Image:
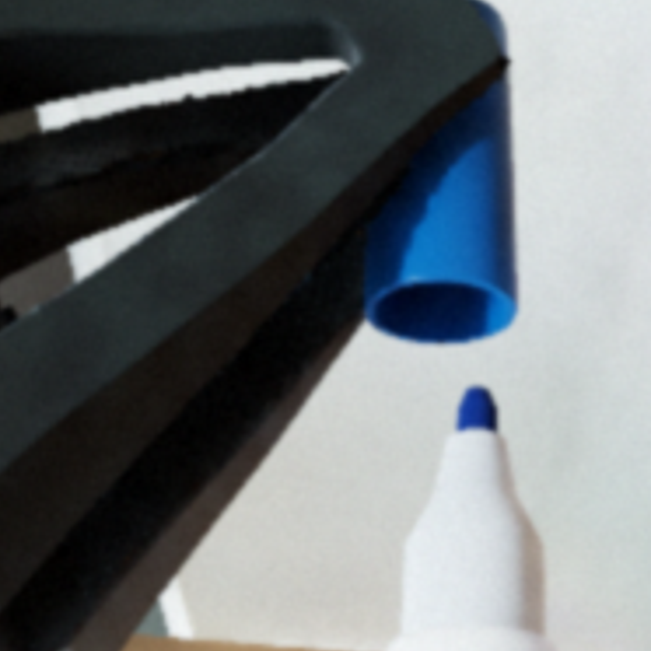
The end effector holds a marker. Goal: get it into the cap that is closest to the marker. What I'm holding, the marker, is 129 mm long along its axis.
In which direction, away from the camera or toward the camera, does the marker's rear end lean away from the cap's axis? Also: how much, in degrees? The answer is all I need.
Toward, 8.1°
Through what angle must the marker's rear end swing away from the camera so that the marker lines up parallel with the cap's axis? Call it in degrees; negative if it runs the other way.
+8.1
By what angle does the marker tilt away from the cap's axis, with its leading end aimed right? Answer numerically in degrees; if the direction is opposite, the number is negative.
+1.4
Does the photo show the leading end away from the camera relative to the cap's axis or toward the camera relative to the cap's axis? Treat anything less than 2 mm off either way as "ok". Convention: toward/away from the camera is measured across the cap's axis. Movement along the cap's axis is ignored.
ok
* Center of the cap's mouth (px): (440,312)
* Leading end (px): (477,386)
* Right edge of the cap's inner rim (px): (509,312)
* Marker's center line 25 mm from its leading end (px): (473,624)
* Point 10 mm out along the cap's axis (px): (440,403)
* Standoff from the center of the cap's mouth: 8.1 mm
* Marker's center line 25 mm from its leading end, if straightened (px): (479,634)
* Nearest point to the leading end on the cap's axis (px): (440,385)
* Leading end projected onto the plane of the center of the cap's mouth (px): (477,313)
